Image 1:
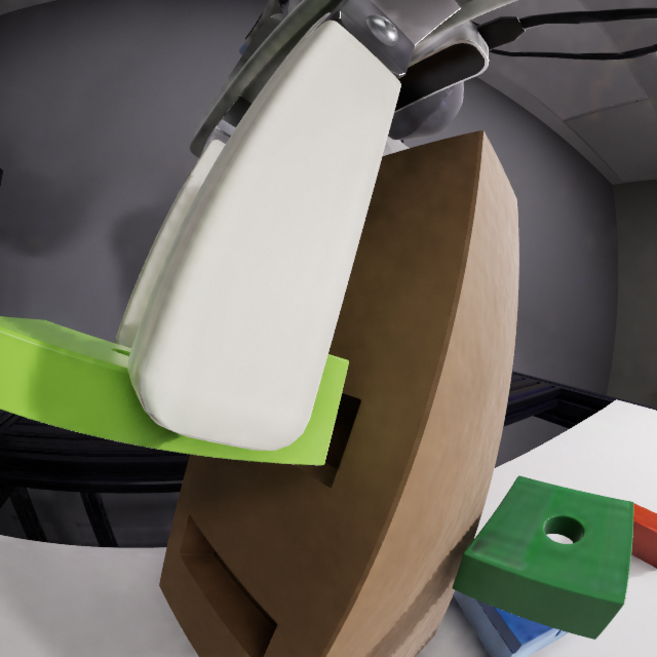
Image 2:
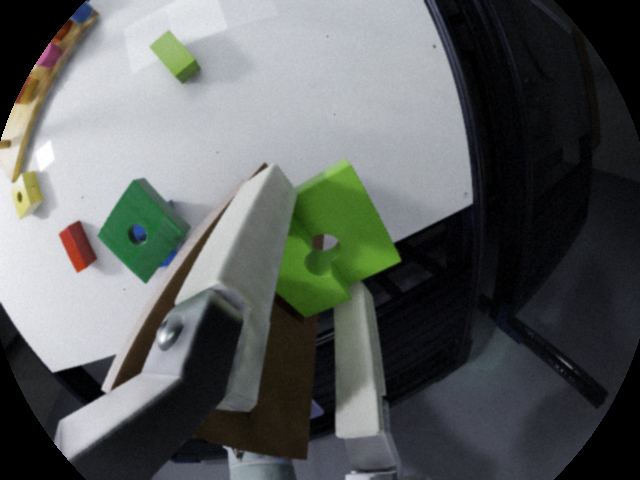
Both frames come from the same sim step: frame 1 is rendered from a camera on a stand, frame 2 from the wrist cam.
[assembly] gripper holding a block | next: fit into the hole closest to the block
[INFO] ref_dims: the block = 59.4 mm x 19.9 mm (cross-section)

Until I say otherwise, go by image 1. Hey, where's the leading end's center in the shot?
(262, 388)

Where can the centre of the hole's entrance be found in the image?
(271, 408)

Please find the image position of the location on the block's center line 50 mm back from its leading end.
(60, 331)

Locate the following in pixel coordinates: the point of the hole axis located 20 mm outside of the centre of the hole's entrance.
(212, 392)

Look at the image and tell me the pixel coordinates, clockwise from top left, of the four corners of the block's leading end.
(229, 344), (351, 360), (326, 466), (215, 402)

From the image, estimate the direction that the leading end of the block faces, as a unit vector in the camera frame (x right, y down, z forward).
[0.74, 0.29, 0.60]

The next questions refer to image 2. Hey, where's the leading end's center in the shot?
(273, 274)

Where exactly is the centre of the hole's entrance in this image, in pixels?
(272, 283)

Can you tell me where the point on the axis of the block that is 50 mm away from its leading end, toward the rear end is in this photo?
(361, 230)

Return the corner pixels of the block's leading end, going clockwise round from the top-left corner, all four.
(239, 223), (306, 291), (305, 318), (228, 247)

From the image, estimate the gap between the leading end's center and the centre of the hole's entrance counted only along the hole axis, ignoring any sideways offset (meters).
0.0108 m

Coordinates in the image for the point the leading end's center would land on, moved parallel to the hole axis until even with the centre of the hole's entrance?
(260, 281)

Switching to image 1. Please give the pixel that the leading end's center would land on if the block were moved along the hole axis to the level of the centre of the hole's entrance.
(293, 397)

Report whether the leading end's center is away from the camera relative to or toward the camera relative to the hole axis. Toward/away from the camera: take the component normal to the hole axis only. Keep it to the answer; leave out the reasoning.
toward

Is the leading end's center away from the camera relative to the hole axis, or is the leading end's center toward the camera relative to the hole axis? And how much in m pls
toward, 0.0085 m

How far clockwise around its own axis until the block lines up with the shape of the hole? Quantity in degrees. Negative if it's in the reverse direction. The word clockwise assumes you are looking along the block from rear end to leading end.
3

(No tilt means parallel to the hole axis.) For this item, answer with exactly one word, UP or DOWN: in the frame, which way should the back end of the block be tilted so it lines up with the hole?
UP

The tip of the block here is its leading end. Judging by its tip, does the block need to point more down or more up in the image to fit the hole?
down

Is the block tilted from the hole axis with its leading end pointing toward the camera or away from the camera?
toward

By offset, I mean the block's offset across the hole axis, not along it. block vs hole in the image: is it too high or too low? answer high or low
high

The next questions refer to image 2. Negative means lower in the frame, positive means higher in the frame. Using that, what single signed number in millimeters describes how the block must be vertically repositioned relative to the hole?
-3.9 mm

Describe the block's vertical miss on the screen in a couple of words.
Too far up

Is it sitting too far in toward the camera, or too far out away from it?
Too far in toward the camera
